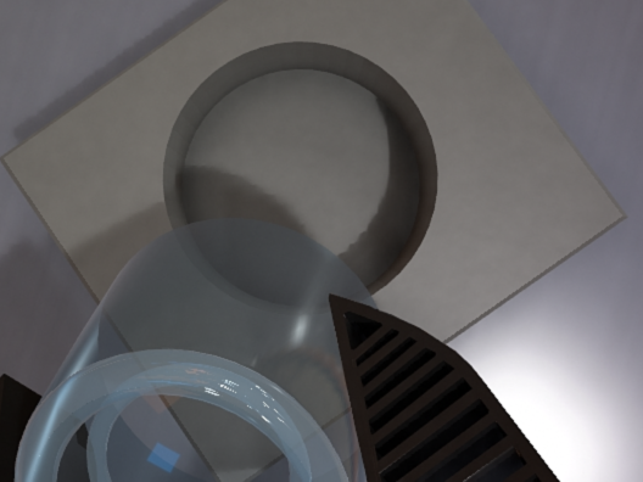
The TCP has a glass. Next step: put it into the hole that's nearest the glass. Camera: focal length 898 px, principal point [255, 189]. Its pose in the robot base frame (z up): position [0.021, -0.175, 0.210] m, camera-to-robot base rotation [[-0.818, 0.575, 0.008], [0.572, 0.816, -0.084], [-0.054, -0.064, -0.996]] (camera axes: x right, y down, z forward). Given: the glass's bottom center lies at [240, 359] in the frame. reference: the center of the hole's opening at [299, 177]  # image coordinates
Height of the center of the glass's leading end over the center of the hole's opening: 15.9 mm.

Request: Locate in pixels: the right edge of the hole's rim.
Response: [437, 176]

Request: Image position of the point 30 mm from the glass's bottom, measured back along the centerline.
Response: [200, 459]

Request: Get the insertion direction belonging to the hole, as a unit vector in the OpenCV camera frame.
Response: [0.05, 0.06, 1.00]

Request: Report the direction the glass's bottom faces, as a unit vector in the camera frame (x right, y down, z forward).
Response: [0.17, -0.28, 0.95]

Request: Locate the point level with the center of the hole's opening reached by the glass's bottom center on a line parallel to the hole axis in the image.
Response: [246, 348]

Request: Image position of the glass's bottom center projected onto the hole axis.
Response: [298, 169]

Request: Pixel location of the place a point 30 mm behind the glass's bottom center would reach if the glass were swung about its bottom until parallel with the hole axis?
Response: [224, 387]

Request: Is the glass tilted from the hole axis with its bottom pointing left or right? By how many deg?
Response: right, 7 deg

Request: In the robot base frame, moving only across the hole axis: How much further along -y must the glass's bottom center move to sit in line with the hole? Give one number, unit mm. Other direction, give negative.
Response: 20.5

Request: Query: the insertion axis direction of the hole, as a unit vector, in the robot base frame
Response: [0.00, 0.00, -1.00]

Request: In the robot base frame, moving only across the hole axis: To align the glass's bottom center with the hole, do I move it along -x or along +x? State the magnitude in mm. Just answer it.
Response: -x, 26.3 mm

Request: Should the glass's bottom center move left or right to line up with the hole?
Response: right

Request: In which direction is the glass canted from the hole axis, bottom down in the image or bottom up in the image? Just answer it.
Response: up

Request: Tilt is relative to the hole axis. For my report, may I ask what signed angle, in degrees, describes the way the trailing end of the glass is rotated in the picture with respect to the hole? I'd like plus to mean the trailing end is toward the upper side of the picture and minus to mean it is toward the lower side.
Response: -20°

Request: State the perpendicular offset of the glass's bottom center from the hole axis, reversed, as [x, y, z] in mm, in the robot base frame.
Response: [-26.3, -20.5, 0.0]

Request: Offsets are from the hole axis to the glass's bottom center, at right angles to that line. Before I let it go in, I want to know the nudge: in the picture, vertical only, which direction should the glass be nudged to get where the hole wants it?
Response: Up

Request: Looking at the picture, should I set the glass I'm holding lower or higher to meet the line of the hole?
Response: higher

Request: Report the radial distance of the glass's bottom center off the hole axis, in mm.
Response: 33.3 mm
